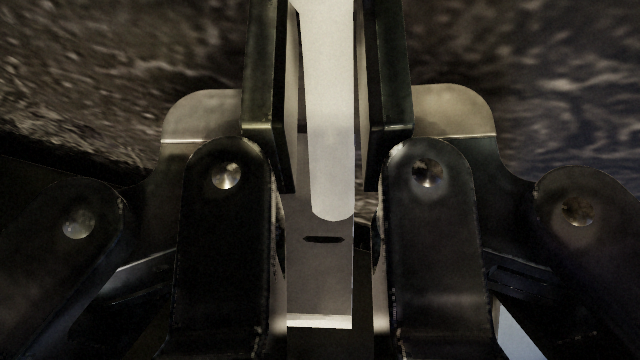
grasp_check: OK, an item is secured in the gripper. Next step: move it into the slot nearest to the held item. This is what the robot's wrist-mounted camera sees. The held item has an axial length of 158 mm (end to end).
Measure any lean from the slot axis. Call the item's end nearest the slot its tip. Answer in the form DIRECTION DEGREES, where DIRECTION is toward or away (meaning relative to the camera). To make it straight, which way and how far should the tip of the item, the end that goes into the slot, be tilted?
away 7.7

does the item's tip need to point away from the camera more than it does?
yes

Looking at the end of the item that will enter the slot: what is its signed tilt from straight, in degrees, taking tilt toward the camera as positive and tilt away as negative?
7.7°

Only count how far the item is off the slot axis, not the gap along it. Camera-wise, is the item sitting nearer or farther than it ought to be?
nearer

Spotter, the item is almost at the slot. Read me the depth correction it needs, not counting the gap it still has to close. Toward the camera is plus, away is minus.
-3 mm

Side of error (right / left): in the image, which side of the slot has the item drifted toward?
Right
